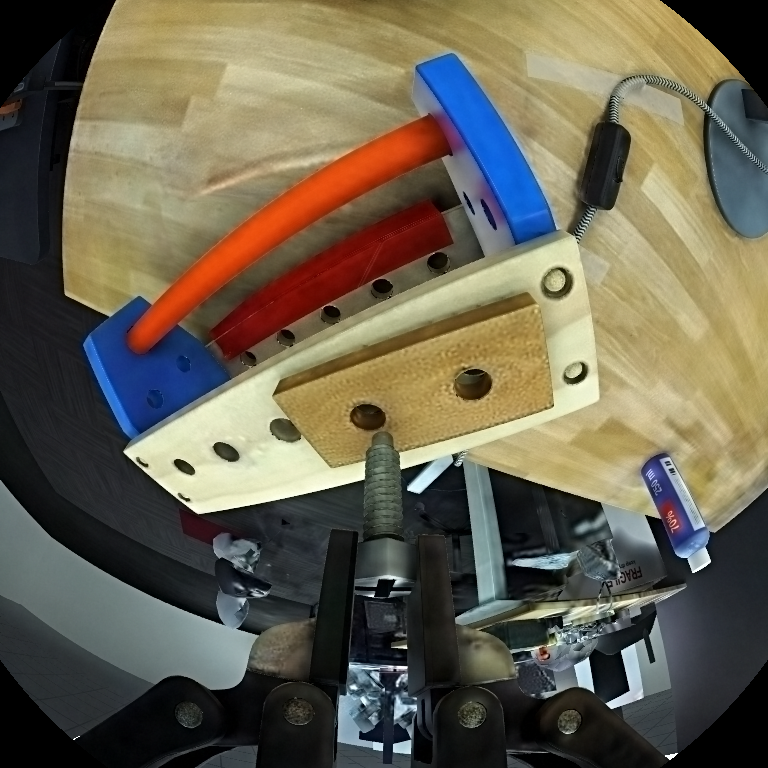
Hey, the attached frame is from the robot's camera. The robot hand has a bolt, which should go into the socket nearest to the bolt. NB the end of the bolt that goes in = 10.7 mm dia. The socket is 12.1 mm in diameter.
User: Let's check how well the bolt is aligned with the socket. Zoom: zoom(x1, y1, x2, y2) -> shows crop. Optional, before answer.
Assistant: zoom(310, 360, 490, 540)
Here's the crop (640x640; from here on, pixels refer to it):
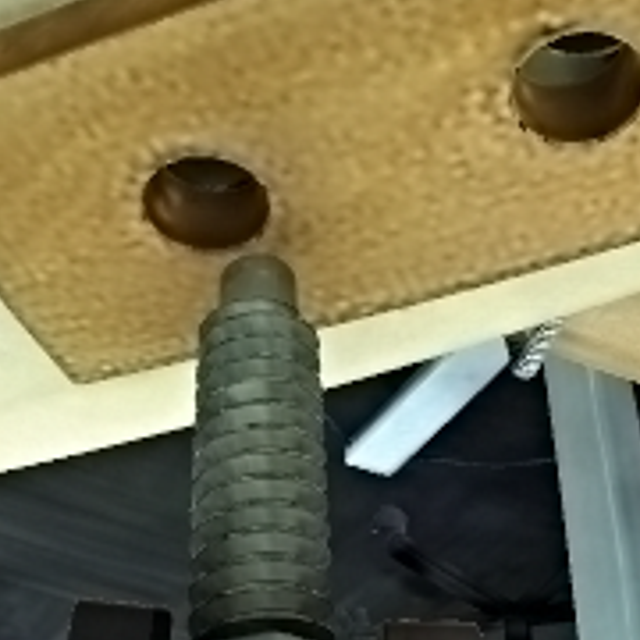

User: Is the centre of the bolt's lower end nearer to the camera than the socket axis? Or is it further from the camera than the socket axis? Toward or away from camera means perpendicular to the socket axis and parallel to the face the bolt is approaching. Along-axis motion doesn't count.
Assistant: further

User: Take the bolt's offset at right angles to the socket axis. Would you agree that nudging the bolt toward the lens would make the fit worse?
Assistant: No
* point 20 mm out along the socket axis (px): (185, 373)
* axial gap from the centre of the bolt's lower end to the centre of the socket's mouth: 5 mm
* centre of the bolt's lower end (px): (257, 278)

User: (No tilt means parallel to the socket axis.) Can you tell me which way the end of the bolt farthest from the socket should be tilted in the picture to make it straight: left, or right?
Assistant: Left

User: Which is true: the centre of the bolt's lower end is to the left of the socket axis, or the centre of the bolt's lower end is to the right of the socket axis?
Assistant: right

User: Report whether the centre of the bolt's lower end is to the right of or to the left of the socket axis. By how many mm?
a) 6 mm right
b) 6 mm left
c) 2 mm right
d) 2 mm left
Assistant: a

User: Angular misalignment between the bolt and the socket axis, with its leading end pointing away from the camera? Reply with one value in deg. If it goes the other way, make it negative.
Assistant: 1
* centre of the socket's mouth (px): (205, 207)
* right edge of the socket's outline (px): (270, 213)
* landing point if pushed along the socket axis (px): (260, 244)
